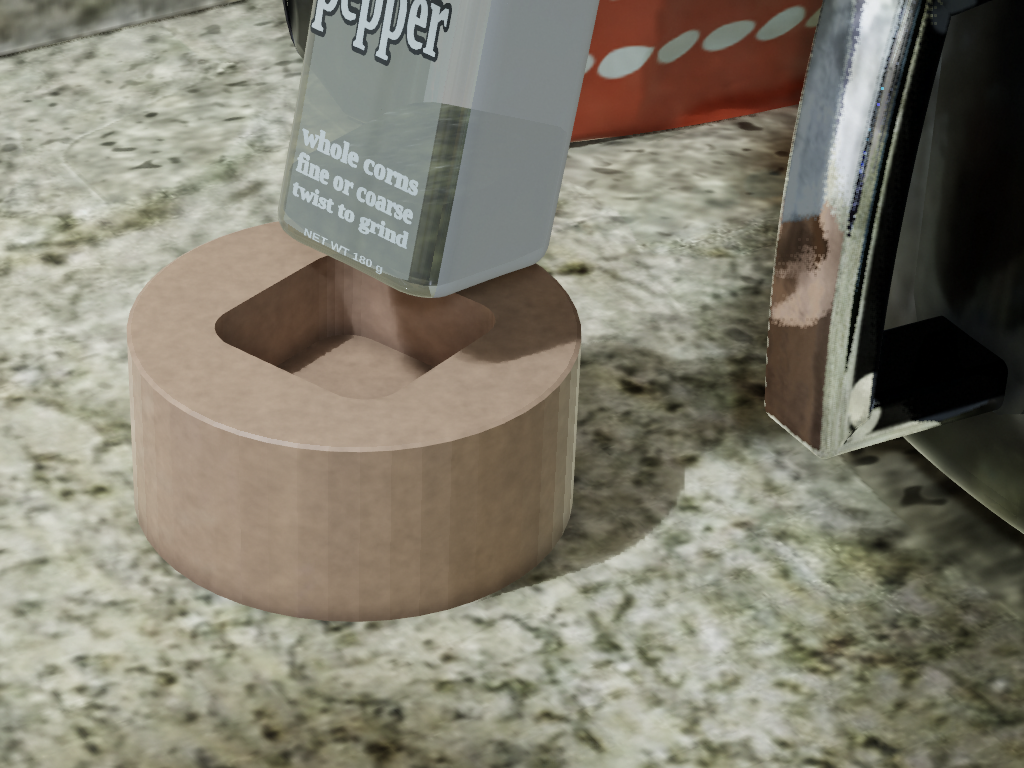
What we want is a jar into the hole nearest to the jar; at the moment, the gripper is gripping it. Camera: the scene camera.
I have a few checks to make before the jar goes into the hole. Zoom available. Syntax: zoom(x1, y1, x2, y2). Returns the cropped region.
zoom(60, 0, 640, 580)
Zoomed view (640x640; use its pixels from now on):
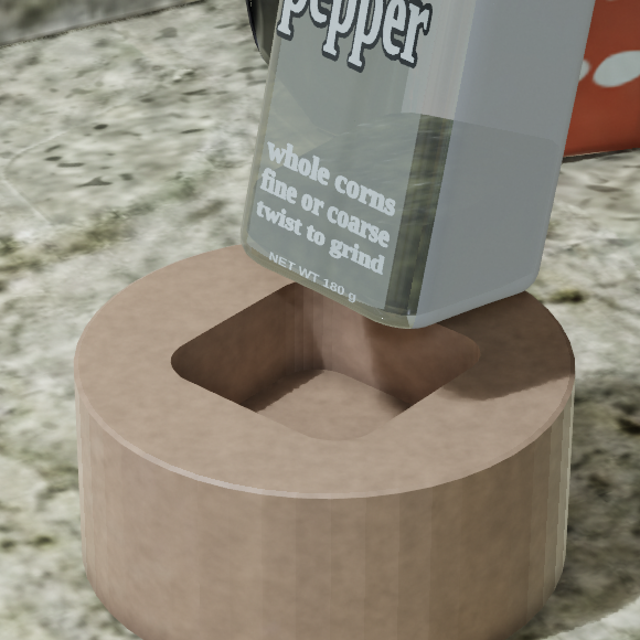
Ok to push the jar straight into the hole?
No. Swing the jar's rear end 8.7° to the left and 6.4° nearer to the camera, pivoting on its lower end. Move the jar 12.8 mm to the left and 6.0 mm nearer to the camera. Then slide it straight in.
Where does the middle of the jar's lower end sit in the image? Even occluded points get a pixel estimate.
[385, 272]
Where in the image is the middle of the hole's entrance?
[325, 356]
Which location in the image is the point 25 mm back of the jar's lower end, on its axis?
[404, 166]
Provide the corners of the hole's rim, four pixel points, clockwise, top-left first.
[150, 363], [311, 270], [498, 349], [341, 451]
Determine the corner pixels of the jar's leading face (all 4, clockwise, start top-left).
[226, 253], [370, 209], [540, 290], [401, 341]
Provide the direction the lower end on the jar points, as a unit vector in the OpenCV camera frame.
[-0.18, 0.89, 0.43]
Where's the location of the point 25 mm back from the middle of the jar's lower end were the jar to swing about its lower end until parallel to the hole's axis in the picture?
[387, 170]
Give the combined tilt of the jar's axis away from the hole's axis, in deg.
10.8
